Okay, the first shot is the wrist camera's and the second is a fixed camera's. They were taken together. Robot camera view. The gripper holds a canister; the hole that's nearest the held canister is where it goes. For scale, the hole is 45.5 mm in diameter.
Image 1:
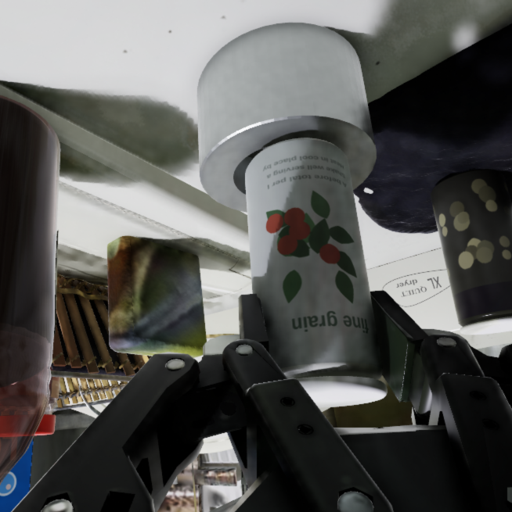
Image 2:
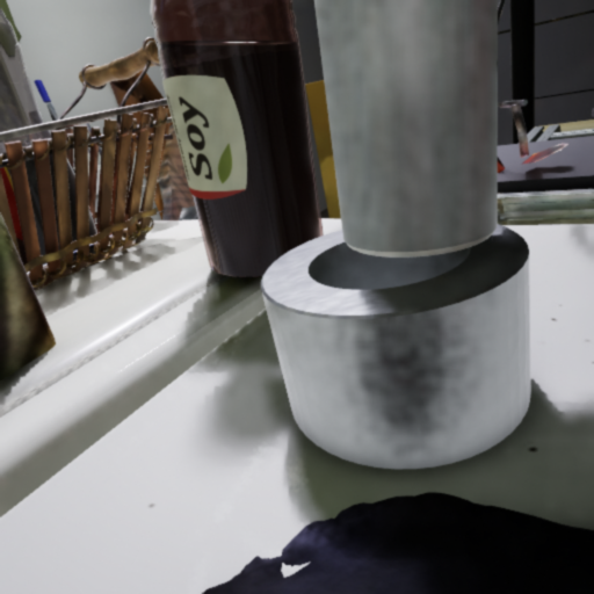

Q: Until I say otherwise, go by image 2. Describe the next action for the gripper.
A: Tilt the canister's tail end 2.7 degrees towards the camera, pivoting on its leading end. Move the canister 10 mm left and 2 mm towards the camera. Then slide it straight in.
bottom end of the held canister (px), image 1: [295, 169]
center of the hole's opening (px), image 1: [286, 174]
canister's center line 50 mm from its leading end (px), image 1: [306, 283]
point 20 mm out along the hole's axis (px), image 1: [290, 216]
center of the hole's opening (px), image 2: [386, 256]
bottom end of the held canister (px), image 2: [418, 237]
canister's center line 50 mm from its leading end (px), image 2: [404, 41]
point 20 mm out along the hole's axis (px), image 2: [376, 187]
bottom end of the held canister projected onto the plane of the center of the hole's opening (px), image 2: [419, 249]
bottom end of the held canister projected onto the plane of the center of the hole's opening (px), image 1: [294, 161]

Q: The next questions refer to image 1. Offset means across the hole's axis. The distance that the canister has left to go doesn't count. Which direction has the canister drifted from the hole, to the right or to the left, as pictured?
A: It has drifted to the right.

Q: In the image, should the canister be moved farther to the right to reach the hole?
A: No
